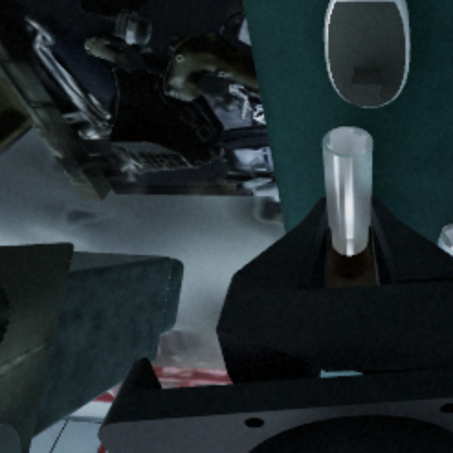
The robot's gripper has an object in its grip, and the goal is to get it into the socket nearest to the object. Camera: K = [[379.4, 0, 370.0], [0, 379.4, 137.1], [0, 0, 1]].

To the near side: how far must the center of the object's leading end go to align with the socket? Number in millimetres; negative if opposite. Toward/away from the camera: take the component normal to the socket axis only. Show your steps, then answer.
Leading end at (350, 241), socket at (349, 257)
Gap along the axis ≈ 1.0 mm
Pushed straight in, it lands at (350, 242)
Its miss has a component of 14.8 px to the far side
Scale that way ≈ 1.78 px/mm
Offset = 14.8 / 1.78 = 8.3 mm
=> 8.3

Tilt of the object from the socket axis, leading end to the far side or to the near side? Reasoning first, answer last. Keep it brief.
If it were straight, the object would be seen about 33° from end-on
It's seen about 38° from end-on
Its rear end leans 38 - 33 = 5° to the far side, so its leading end points to the near side
=> near side
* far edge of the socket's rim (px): (349, 238)
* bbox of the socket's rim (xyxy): [327, 238, 371, 278]
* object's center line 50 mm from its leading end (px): (348, 167)
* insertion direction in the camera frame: [-0.03, 0.74, 0.67]
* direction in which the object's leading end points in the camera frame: [-0.02, 0.80, 0.60]
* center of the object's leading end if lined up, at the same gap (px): (349, 256)
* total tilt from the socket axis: 5°
